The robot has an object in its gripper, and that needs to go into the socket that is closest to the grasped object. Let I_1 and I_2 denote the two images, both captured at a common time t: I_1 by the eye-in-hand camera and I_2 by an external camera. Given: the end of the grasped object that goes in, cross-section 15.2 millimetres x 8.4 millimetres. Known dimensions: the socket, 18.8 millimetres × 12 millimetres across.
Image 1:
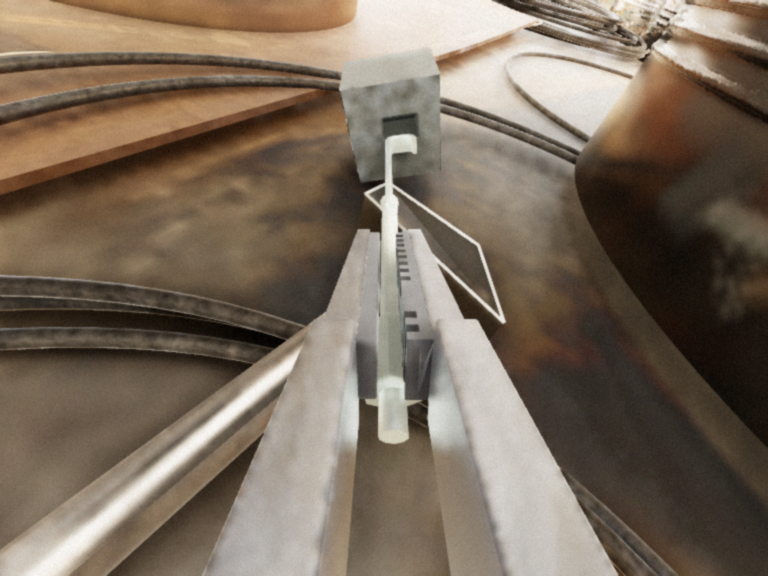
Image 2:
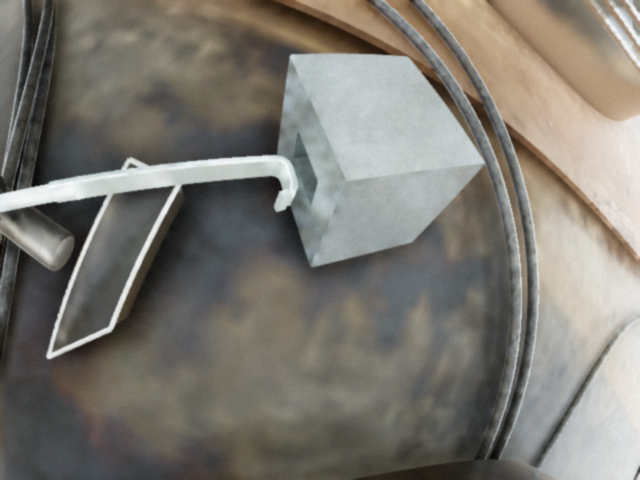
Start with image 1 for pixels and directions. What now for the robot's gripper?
Tilt the object's tail end 8° away from the camera, pivoting on its leading end. Shift the object 6.5 mm towards the camera. Then push it straight in.
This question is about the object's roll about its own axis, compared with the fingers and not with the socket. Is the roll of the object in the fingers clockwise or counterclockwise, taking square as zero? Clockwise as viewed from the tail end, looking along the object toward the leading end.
counterclockwise
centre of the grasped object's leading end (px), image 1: (400, 143)
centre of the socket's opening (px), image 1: (400, 127)
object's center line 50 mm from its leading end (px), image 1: (405, 185)
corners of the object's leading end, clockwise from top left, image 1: (388, 135), (412, 132), (413, 149), (389, 152)
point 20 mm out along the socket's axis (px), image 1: (402, 147)
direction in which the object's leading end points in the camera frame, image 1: [0.00, -0.66, 0.75]
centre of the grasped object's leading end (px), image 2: (292, 181)
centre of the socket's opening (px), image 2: (304, 167)
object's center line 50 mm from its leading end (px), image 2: (120, 200)
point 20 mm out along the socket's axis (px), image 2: (234, 179)
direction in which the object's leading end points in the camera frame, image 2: [0.90, -0.14, 0.41]
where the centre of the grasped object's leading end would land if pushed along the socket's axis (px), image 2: (300, 180)
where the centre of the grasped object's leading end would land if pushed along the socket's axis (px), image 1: (400, 140)
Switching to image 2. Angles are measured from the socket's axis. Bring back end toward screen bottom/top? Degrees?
Toward screen bottom, 5°
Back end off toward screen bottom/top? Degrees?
Toward screen top, 5°
